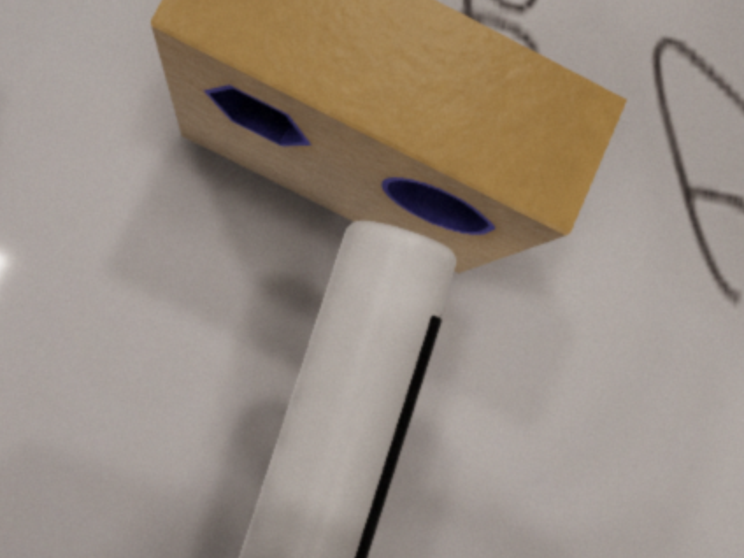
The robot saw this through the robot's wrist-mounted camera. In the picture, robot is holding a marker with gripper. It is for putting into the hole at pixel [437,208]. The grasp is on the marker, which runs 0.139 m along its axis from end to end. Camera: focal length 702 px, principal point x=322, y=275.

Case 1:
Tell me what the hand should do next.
Tilt the marker's tail end 7.0° left and 5.9° towards the camera, pivoting on its leading end. Move the marker 3.0 mm right and 19.0 mm away from the camera. Then guide it straight in.
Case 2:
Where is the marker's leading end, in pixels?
x=404, y=236
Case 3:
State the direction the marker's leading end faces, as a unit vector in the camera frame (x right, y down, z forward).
[0.31, -0.95, 0.05]
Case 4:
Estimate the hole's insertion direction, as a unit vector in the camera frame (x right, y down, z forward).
[0.43, -0.89, 0.15]
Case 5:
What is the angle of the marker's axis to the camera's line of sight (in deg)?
81.8°
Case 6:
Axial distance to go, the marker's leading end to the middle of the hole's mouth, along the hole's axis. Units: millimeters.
11.9 mm
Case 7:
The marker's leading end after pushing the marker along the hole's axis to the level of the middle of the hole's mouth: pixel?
x=436, y=166
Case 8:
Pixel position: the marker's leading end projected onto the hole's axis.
x=409, y=267
